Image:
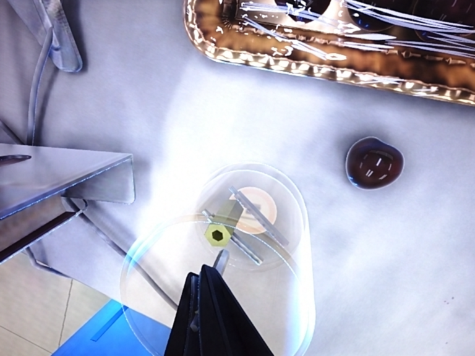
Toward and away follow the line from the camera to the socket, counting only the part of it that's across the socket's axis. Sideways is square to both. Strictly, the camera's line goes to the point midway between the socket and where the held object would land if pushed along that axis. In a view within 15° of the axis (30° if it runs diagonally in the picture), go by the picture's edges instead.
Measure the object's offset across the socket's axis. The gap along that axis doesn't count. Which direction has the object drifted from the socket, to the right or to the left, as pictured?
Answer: It has drifted to the right.

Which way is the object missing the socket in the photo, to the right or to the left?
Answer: It's missing it to the right.
